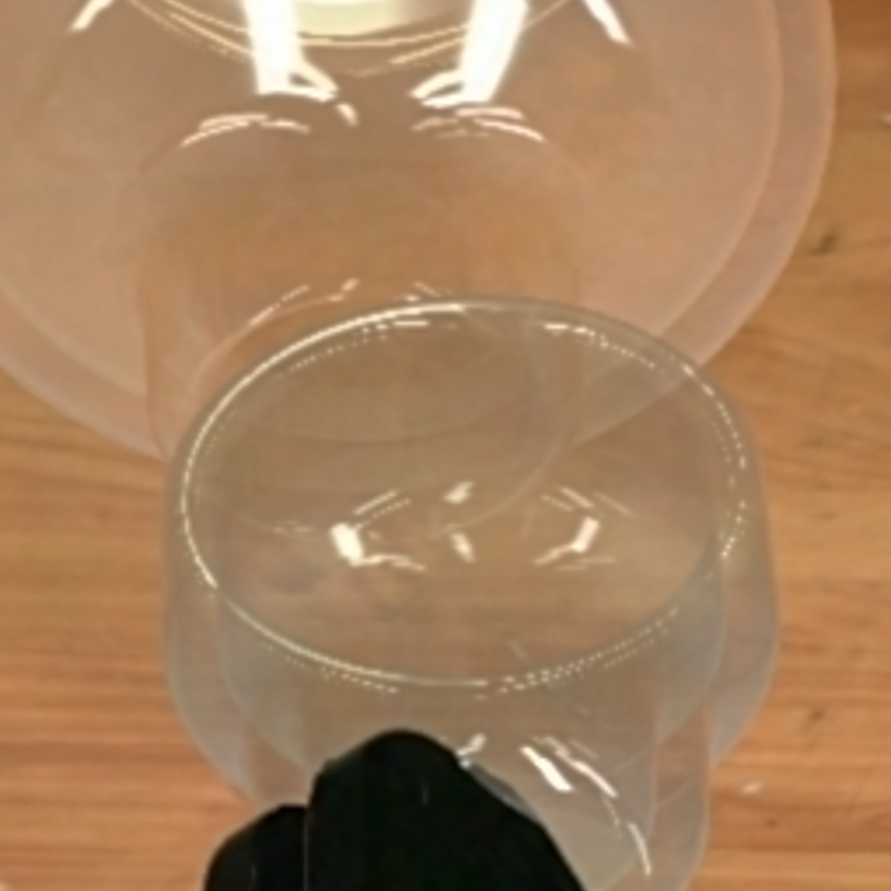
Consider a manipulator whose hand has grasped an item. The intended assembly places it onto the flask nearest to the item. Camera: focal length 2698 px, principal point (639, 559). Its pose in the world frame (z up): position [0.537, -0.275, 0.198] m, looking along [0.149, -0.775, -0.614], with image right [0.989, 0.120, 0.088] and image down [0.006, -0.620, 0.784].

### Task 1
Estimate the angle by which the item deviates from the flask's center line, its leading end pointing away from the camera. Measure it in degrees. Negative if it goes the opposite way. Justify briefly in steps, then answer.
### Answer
If it were straight, the item would be seen about 51° from end-on
It's seen about 47° from end-on
Its rear end leans 51 - 47 = 4° toward the camera, so its leading end points away from the camera
Final answer: +4

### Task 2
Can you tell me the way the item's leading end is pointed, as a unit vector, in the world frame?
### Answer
[0.01, -0.06, -1.00]

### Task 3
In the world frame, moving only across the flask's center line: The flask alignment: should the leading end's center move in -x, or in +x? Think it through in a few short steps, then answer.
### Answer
Move right ≈ -6.3 mm, along [1.00, 0.09, 0.00]
Move away from the camera ≈ 8.2 mm, along [0.09, -1.00, 0.00]
x: -6.3 × 1.0 + 8.2 × 0.09 = -5.6 mm
Final answer: -x

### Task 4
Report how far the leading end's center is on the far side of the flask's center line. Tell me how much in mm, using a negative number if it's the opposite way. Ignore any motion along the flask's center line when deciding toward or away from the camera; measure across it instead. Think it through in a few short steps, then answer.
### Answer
Leading end at (465, 506), flask at (368, 425)
Gap along the axis ≈ 14.5 mm
Pushed straight on, it lands at (455, 342)
Its miss has a component of 78.9 px toward the camera
Scale that way ≈ 9.68 px/mm
Offset = 78.9 / 9.68 = 8.2 mm
Final answer: -8.2

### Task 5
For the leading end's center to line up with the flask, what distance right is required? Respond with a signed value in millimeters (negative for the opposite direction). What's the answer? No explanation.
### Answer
-6.3

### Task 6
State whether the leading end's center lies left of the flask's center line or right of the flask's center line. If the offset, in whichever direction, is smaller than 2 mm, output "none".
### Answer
Right

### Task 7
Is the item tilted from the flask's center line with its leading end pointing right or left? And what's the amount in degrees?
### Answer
0°

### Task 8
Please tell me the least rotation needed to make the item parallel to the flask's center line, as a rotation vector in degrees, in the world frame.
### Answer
[3, 0, 0]

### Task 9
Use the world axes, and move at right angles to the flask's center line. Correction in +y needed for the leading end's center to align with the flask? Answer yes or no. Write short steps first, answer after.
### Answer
Move right ≈ -6.3 mm, along [1.00, 0.09, 0.00]
Move away from the camera ≈ 8.2 mm, along [0.09, -1.00, 0.00]
y: -6.3 × 0.09 + 8.2 × -1.0 = -8.8 mm
Final answer: No
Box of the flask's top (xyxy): [156, 278, 576, 555]
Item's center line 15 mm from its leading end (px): (477, 686)
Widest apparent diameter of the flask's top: 420 px
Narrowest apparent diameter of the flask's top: 274 px
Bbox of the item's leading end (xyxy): [161, 285, 764, 694]
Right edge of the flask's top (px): (578, 416)
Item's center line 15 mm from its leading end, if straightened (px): (477, 695)
